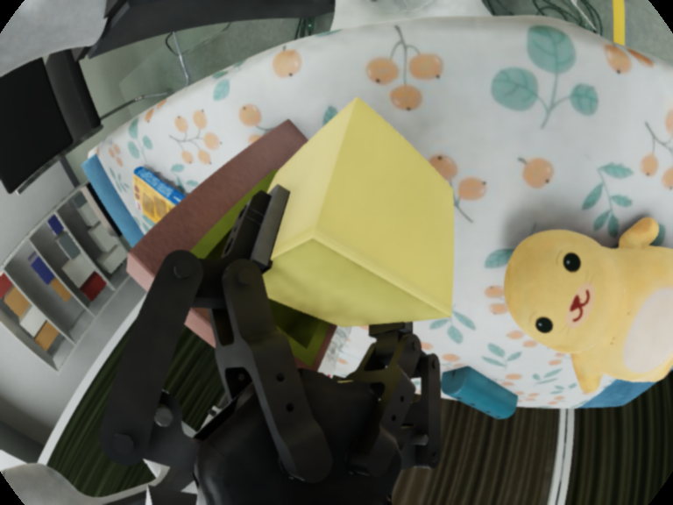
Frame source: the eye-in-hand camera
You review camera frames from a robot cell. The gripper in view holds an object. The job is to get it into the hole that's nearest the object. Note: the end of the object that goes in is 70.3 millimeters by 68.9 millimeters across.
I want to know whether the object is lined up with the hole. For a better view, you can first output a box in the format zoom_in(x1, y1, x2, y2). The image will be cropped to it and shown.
zoom_in(90, 50, 470, 430)
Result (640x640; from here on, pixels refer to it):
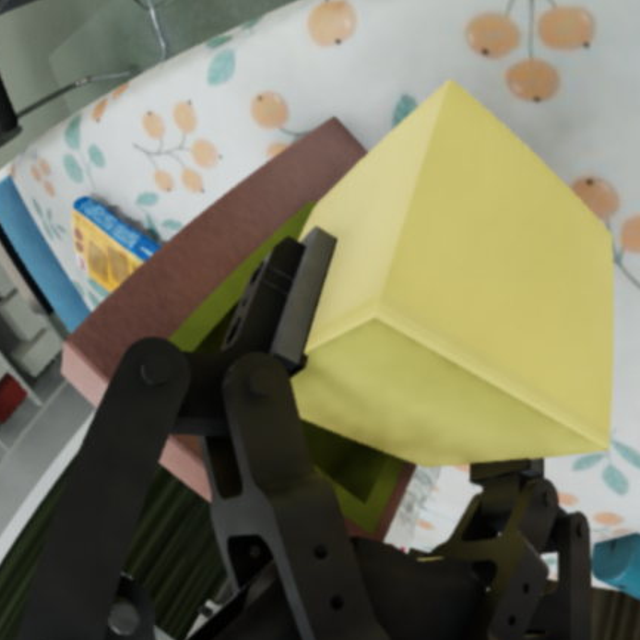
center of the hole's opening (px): [334, 354]
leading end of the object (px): [365, 336]
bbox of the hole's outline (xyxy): [188, 220, 436, 504]
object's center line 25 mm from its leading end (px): [411, 315]
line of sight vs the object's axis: 36.2°
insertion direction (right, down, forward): [-0.68, 0.28, 0.68]
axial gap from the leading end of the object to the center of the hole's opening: 14.2 mm
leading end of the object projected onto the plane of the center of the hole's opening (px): [341, 348]
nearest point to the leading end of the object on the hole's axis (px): [358, 343]
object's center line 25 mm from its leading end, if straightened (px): [416, 311]

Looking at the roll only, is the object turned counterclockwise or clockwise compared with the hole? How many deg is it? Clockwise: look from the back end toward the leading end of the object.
counterclockwise, 17.2°

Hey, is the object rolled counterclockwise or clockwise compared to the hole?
counterclockwise

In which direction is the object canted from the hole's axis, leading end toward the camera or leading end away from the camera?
away

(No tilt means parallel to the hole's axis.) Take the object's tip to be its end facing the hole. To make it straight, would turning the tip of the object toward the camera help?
Yes

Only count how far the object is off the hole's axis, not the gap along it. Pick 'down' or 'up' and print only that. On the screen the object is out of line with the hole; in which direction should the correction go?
down

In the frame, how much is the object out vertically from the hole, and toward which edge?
1.0 mm, toward the top edge

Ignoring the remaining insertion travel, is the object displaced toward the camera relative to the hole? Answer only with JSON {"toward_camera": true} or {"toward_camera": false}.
{"toward_camera": false}

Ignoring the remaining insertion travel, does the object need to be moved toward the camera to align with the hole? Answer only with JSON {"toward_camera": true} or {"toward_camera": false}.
{"toward_camera": true}

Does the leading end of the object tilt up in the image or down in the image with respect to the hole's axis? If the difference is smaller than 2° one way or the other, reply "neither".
neither

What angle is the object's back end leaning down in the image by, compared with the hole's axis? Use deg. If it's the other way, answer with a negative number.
0.6
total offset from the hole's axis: 4.1 mm
